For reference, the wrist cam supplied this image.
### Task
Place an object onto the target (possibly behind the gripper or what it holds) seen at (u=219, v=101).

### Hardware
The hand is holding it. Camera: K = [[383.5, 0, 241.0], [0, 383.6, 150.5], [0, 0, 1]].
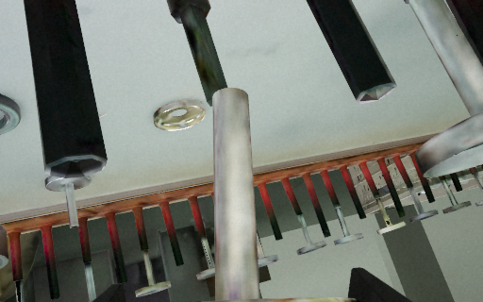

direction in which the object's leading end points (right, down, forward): [-0.04, -0.91, 0.41]
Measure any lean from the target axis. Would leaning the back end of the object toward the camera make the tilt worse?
Yes
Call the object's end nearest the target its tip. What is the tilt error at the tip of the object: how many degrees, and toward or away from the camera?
6° away from the camera
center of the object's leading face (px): (230, 97)
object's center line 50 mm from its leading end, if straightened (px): (272, 240)
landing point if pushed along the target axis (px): (228, 91)
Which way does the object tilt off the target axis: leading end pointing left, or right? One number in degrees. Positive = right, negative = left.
12
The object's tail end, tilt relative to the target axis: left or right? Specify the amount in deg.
left, 12 degrees
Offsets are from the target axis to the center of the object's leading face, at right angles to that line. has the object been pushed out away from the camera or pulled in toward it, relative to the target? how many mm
pulled in toward the camera, 6 mm
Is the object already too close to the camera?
Yes
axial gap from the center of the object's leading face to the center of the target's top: 2 mm
